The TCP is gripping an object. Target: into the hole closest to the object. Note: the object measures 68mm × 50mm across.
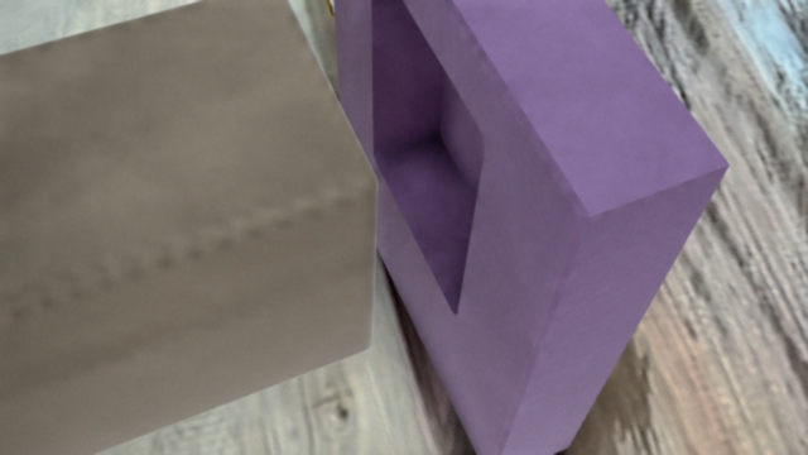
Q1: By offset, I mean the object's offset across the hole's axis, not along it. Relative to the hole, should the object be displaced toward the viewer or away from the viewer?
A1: Away from the viewer
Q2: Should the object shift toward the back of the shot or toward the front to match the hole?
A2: Toward the back
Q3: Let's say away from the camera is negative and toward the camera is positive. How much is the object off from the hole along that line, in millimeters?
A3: +3.8 mm
